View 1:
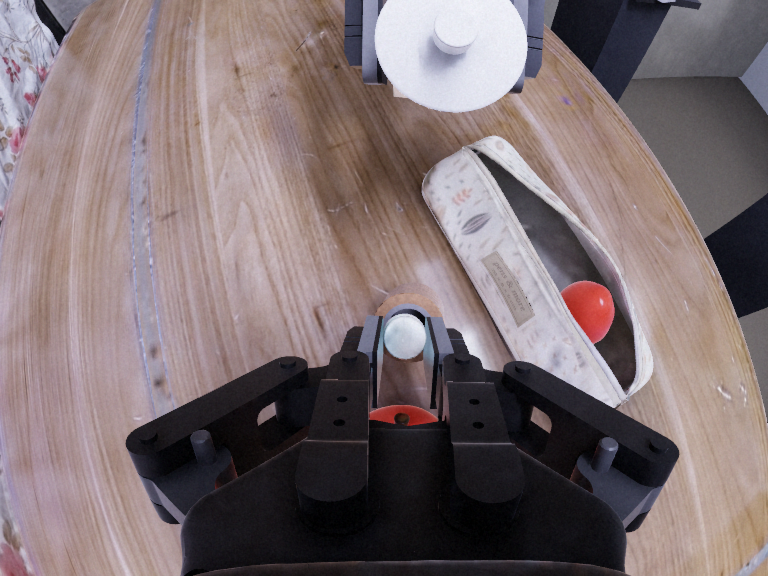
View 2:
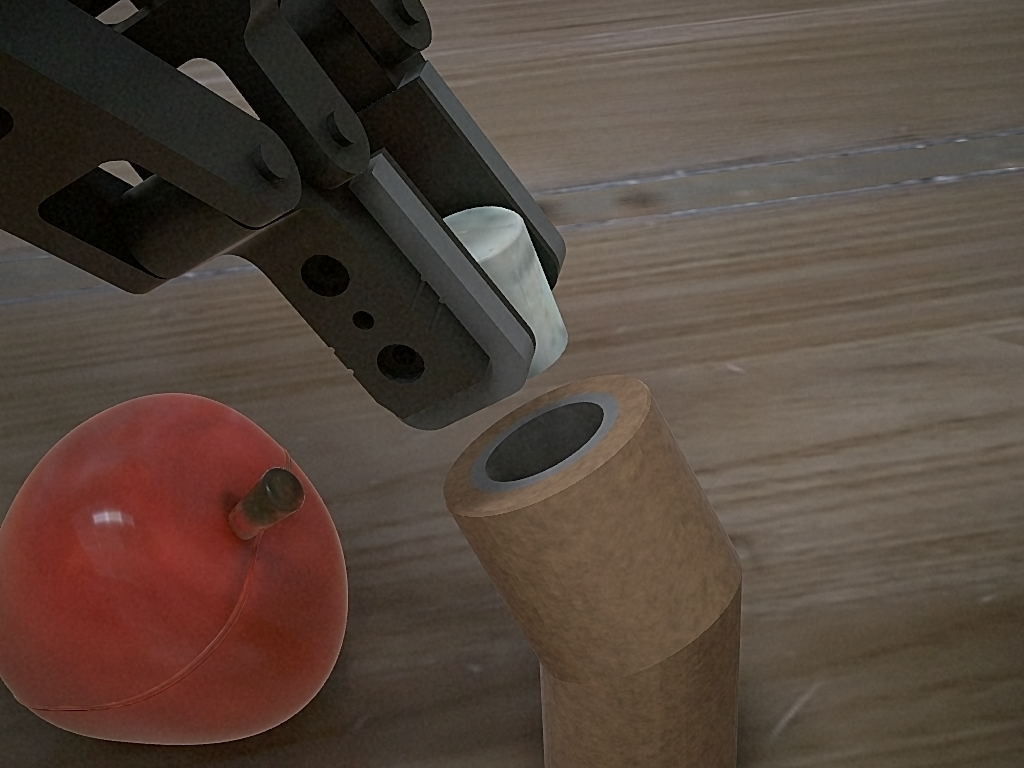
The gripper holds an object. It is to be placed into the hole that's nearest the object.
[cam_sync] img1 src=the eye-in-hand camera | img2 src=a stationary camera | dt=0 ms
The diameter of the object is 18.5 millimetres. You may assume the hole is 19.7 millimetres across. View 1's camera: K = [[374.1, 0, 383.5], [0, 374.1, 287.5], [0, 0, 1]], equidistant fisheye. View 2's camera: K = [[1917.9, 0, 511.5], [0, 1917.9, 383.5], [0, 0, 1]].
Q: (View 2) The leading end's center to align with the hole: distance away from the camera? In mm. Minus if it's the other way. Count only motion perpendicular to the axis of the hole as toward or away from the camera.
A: 0.3
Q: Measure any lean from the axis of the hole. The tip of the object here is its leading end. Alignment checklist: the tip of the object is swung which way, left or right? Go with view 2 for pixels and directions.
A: left
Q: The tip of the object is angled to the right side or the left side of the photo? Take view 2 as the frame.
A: It is angled to the left side.
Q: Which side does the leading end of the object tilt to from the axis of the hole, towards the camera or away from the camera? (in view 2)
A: Away
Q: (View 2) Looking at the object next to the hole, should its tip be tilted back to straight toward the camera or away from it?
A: Its tip should be tilted back toward the camera.
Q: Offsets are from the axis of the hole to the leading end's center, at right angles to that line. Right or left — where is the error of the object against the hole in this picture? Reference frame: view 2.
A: Right
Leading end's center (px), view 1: (404, 335)
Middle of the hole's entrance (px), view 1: (408, 329)
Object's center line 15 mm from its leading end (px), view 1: (404, 337)
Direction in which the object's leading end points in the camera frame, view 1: [0.04, 0.07, 1.00]
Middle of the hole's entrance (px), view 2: (544, 441)
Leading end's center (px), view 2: (505, 351)
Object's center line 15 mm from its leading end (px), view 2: (476, 264)
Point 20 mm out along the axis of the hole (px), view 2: (480, 329)
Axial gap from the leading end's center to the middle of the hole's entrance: 15.3 mm
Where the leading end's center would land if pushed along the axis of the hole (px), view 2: (554, 436)
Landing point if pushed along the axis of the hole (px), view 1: (407, 325)
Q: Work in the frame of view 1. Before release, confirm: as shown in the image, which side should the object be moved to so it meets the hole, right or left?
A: Right
